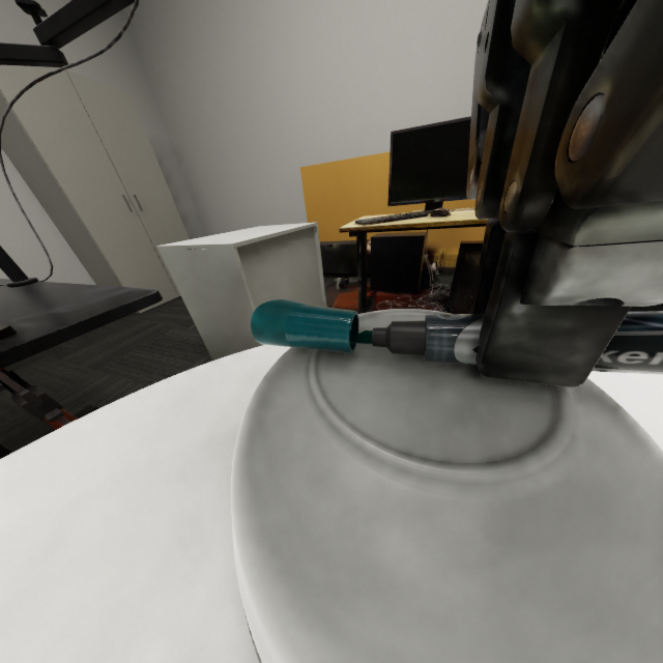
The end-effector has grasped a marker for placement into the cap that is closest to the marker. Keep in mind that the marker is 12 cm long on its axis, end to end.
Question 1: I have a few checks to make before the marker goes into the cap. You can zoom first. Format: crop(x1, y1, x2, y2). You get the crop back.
crop(330, 260, 460, 390)
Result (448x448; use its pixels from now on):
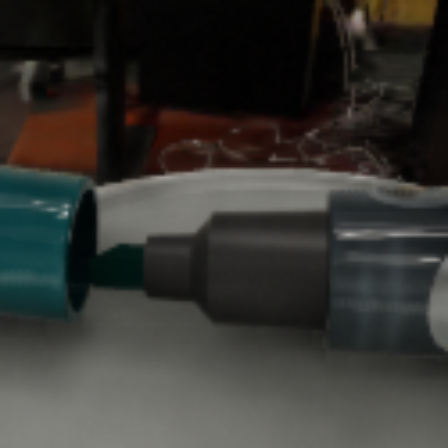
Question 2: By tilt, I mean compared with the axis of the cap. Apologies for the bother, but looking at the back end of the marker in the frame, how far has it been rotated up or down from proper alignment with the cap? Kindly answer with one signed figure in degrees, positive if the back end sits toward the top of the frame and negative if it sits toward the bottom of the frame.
+6°
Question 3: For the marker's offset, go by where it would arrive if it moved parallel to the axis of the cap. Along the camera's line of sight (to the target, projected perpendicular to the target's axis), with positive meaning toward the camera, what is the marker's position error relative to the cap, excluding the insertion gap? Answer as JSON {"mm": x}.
{"mm": -3}
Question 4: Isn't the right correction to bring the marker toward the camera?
Yes
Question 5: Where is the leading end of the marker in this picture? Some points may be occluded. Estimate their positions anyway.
(94, 268)
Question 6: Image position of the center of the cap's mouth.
(83, 250)
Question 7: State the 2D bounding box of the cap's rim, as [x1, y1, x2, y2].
[67, 188, 97, 311]
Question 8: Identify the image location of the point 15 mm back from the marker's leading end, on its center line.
(231, 271)
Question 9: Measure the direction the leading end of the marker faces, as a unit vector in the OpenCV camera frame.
[-0.92, -0.01, 0.39]
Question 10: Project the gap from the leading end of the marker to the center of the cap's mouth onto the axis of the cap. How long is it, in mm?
1 mm
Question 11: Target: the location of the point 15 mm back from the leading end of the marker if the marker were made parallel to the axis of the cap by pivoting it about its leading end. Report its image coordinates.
(231, 285)
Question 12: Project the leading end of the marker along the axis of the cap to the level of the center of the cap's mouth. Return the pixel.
(87, 267)
